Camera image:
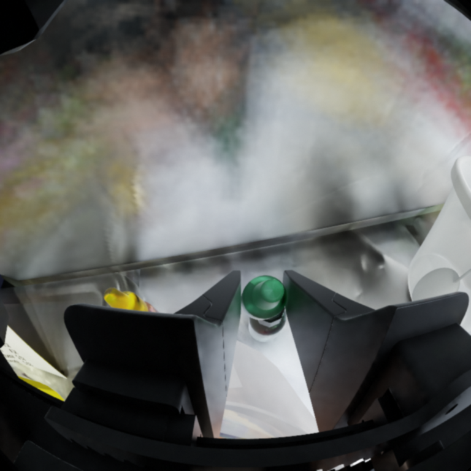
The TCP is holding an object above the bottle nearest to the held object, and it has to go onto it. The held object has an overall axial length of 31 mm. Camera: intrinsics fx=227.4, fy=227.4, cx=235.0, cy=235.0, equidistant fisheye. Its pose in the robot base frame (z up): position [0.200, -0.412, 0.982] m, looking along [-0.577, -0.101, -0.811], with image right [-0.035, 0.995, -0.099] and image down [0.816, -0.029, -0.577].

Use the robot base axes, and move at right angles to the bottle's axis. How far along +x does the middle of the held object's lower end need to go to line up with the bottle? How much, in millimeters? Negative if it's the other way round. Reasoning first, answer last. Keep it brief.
Move right ≈ 4.7 mm, along [0.09, 1.00, 0.00]
Move farther from the camera ≈ -0.7 mm, along [-1.00, 0.09, 0.00]
x: 4.7 × 0.09 + -0.7 × -1.0 = 1.1 mm
Final answer: 1.1
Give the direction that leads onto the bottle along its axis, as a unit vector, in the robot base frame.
[0.00, 0.00, -1.00]
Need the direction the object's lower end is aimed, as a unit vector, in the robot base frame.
[-0.20, -0.08, -0.98]
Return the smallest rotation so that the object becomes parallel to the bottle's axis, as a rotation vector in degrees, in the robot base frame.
[5, -12, 0]
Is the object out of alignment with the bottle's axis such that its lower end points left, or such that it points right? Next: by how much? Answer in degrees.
6 degrees left
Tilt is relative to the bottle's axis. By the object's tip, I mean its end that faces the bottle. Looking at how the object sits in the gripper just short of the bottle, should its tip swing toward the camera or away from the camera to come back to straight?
Its tip should swing 11° toward the camera.
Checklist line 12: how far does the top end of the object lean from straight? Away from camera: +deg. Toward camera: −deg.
-11°
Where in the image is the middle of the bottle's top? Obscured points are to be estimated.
(269, 308)
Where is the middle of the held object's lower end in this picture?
(261, 299)
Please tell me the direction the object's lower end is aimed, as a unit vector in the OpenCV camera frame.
[0.02, 0.40, 0.92]
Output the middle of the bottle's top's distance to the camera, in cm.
12.4 cm
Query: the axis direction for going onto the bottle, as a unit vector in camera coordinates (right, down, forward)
[0.10, 0.58, 0.81]
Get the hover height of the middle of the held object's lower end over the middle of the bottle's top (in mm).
11.4
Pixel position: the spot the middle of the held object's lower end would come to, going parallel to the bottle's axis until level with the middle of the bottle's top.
(261, 306)
